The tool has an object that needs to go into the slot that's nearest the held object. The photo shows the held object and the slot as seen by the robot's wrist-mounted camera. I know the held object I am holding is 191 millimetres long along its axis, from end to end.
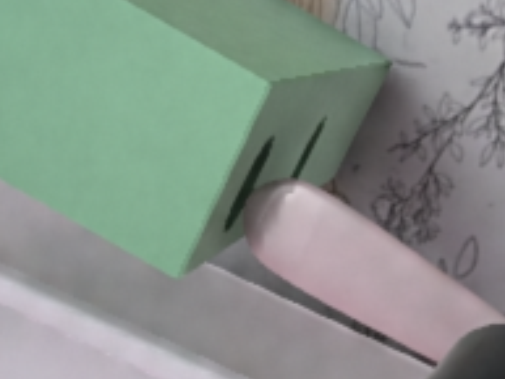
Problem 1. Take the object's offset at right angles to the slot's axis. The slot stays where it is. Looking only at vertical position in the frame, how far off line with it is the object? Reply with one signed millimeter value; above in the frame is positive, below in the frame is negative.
-2 mm
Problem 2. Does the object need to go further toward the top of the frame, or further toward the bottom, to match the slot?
Further toward the top
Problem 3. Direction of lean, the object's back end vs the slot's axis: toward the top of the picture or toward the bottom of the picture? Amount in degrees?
1° down
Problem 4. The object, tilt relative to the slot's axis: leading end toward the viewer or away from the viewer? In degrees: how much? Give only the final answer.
3° away
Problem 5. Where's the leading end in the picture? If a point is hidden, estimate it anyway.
(247, 200)
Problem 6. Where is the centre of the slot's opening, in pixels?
(248, 184)
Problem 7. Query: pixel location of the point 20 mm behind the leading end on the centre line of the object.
(355, 265)
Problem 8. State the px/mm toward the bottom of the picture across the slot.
6.3
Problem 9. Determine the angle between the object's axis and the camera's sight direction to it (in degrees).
73
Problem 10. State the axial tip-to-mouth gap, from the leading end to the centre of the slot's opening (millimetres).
1
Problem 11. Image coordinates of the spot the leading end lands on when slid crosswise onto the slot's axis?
(254, 188)
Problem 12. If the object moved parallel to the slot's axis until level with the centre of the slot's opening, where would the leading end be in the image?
(240, 197)
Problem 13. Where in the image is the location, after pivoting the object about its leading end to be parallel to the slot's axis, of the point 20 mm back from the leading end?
(357, 263)
